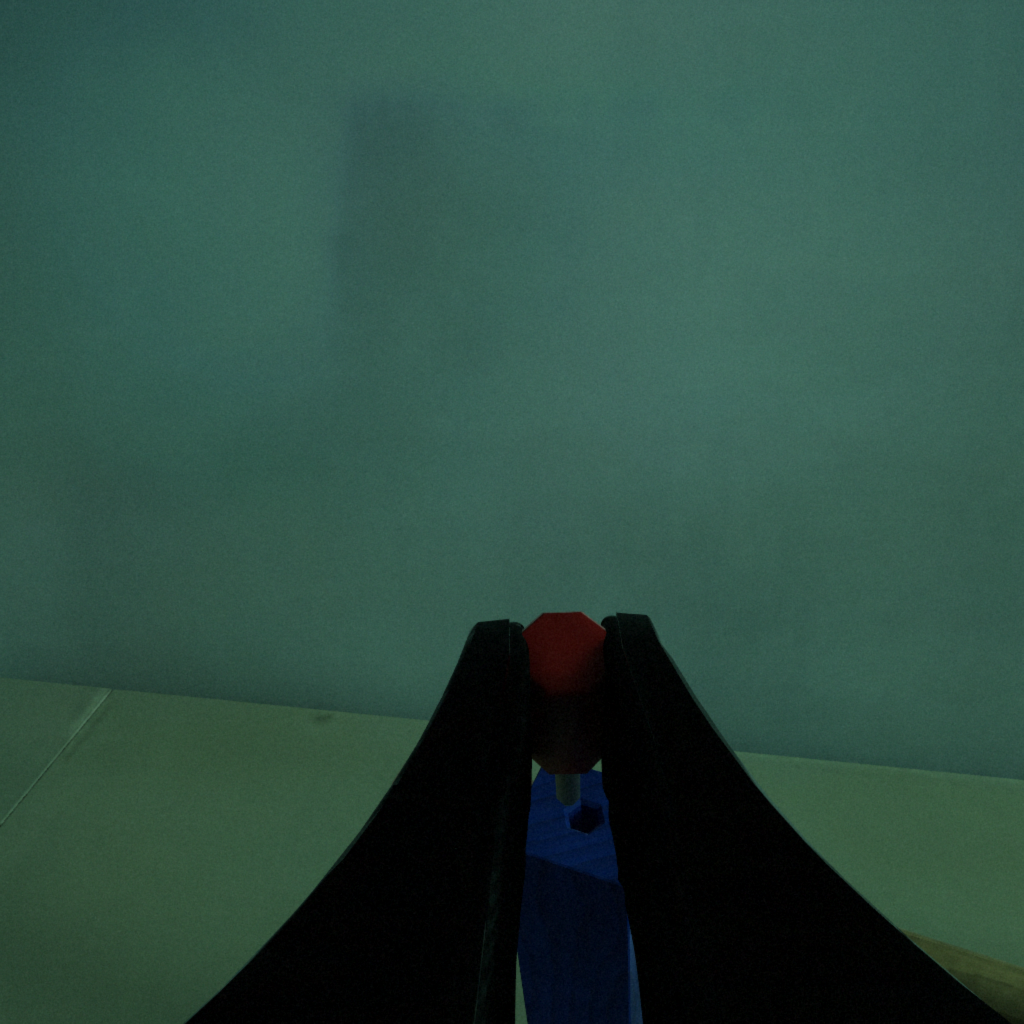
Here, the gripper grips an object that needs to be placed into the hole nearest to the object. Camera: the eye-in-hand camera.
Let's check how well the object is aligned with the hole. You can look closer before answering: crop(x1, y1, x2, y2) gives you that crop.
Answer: crop(420, 600, 760, 940)
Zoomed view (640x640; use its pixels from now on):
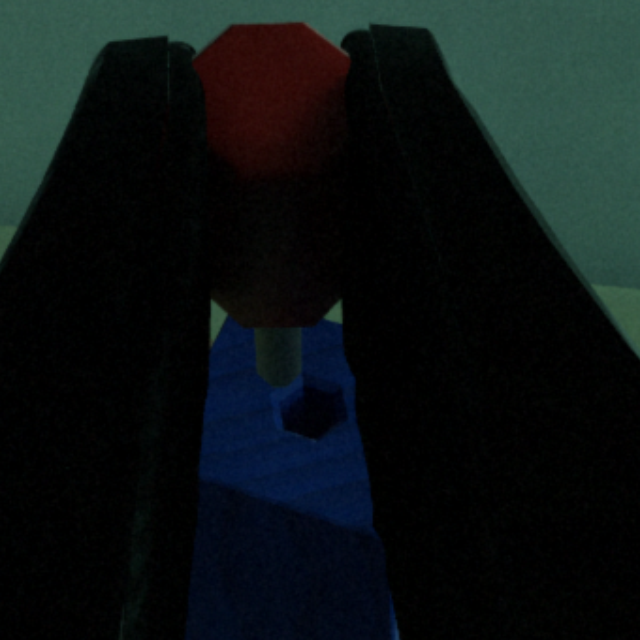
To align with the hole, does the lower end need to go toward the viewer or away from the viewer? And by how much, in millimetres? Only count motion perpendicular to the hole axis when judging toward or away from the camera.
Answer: away, 6.5 mm
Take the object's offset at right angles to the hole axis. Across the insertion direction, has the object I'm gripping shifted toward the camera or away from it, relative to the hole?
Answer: It has shifted toward the camera.
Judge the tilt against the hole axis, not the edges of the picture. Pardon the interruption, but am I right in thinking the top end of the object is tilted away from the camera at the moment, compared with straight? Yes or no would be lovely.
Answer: No
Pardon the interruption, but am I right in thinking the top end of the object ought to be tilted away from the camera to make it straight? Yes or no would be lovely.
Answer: Yes
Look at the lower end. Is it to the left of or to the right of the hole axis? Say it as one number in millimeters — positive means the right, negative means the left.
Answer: -2.7
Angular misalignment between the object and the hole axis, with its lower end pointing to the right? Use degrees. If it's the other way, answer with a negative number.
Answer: -1.1
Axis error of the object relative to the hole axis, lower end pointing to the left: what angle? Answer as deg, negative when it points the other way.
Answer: 1.1
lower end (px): (279, 376)
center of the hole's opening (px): (309, 406)
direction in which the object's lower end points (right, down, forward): [0.06, 0.66, 0.75]
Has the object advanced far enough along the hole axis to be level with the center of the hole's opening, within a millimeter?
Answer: no
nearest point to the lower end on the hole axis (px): (304, 318)
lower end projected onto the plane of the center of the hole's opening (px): (285, 465)
